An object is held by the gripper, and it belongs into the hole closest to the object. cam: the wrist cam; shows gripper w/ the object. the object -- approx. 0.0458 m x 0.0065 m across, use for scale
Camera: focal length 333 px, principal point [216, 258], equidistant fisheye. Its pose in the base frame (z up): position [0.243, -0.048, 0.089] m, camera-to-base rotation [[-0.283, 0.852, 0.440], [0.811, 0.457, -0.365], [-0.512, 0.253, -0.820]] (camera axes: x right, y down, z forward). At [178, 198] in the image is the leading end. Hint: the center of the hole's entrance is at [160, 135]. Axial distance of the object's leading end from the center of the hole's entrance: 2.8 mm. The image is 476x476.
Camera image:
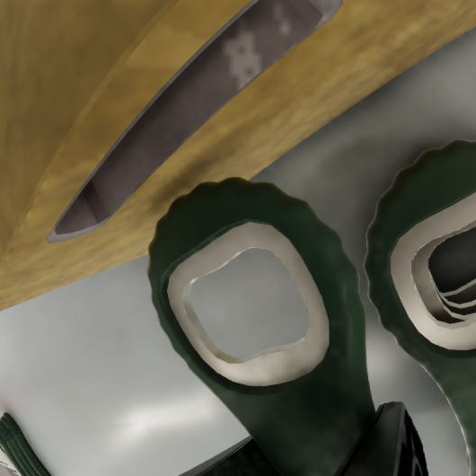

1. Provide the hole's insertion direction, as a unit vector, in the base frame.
[-0.57, -0.82, 0.00]
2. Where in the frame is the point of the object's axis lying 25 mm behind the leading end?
[246, 313]
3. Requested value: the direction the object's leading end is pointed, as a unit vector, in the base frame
[-0.56, -0.83, -0.02]
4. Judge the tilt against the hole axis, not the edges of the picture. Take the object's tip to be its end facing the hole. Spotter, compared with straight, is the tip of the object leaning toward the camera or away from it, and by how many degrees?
Away from the camera, 2°
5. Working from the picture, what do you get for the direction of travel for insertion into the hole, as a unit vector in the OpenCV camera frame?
[-0.50, -0.86, 0.05]
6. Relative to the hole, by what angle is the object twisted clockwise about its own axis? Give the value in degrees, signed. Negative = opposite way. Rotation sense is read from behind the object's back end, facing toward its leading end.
-5
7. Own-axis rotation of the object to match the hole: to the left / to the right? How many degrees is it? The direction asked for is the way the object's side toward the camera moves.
5 degrees right
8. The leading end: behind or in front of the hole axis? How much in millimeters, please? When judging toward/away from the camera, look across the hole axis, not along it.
21.9 mm behind
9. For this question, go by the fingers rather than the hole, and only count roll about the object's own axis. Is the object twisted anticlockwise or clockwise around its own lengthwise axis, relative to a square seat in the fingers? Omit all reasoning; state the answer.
Anticlockwise
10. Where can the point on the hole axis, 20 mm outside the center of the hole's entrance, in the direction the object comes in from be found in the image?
[240, 270]
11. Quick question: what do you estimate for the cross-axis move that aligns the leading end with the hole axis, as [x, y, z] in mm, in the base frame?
[-11.7, 8.2, 16.7]
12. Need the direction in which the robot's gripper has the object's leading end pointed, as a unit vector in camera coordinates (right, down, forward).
[-0.51, -0.86, 0.07]
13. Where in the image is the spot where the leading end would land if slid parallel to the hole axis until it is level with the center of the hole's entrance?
[171, 186]
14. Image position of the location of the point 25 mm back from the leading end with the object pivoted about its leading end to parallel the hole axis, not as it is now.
[245, 313]
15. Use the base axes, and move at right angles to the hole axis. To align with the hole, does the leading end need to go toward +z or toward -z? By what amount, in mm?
16.7 mm +z
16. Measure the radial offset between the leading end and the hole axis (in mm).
22.0
